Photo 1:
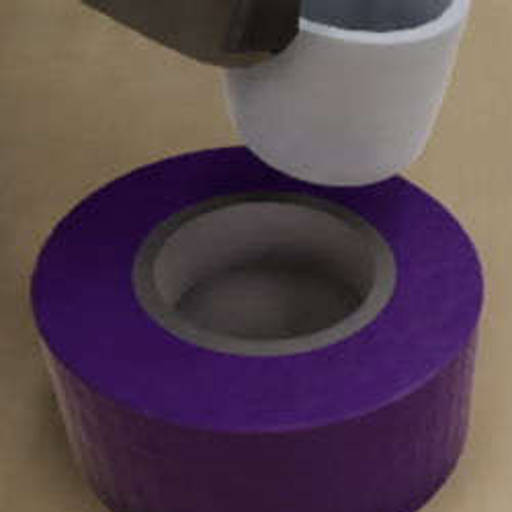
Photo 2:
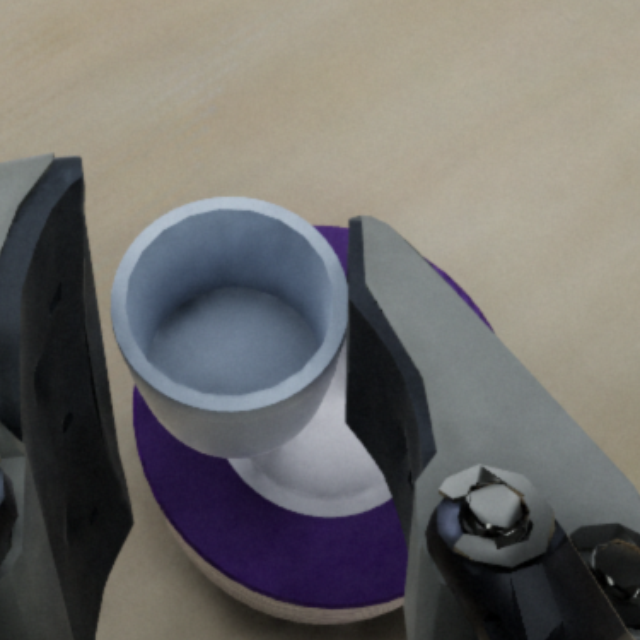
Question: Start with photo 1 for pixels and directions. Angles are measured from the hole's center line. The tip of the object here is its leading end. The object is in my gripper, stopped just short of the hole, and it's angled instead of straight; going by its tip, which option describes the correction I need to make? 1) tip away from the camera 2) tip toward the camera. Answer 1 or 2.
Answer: 2

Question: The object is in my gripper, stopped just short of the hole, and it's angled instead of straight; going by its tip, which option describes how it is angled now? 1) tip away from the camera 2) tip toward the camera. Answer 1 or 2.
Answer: 1

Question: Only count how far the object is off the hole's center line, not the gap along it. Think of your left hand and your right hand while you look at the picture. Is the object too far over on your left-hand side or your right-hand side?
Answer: It's too far over on the right-hand side.

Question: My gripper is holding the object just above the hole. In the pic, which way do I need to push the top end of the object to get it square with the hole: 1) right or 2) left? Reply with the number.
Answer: 2

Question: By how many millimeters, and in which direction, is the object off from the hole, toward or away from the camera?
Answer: 9.6 mm away from the camera

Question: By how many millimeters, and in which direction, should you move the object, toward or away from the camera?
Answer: 9.6 mm toward the camera
